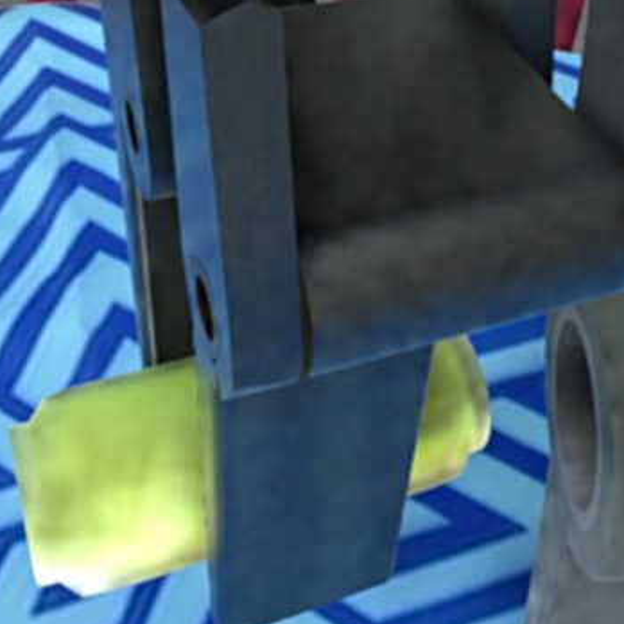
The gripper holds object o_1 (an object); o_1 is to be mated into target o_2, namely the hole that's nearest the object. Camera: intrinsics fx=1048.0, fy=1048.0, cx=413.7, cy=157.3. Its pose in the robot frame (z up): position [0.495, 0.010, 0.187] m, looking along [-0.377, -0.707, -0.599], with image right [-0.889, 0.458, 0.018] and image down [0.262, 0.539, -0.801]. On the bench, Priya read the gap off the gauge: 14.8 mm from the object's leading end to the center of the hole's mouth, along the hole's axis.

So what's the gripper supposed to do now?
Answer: Swing the object's rear end 12° up in the image and 16° away from the camera, pivoting on its leading end. Shift the object 4.7 mm down in the image and 3.4 mm towards the camera. Then guide it straight in.

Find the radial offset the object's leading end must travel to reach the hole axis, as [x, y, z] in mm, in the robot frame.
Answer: [2.3, 5.3, -0.4]

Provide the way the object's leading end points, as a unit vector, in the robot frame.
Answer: [-1.00, 0.06, -0.07]

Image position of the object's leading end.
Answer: x=458, y=382

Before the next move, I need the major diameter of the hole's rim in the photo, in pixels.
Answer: 193 px

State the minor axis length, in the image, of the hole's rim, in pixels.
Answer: 39 px

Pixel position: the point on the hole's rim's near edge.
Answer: x=595, y=414

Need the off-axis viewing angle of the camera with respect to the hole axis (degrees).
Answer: 78°

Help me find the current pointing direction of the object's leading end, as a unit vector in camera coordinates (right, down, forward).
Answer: [0.91, -0.17, 0.38]

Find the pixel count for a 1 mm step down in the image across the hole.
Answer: 7.8

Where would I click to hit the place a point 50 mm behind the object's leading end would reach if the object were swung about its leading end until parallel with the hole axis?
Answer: x=82, y=399

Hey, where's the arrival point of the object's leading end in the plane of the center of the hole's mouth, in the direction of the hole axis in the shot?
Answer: x=566, y=378
